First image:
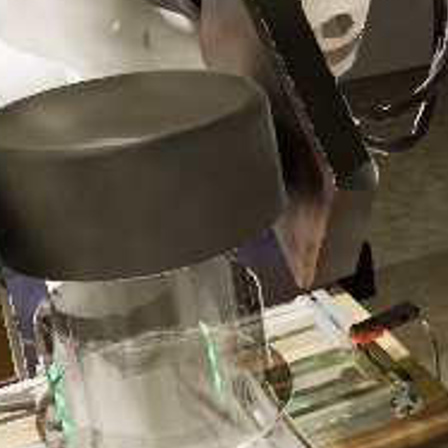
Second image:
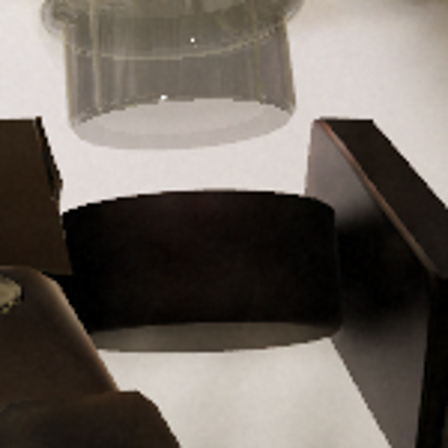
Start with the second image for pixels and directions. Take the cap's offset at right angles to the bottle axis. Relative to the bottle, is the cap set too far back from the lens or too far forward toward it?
Too far back from the lens, 3.1 mm.
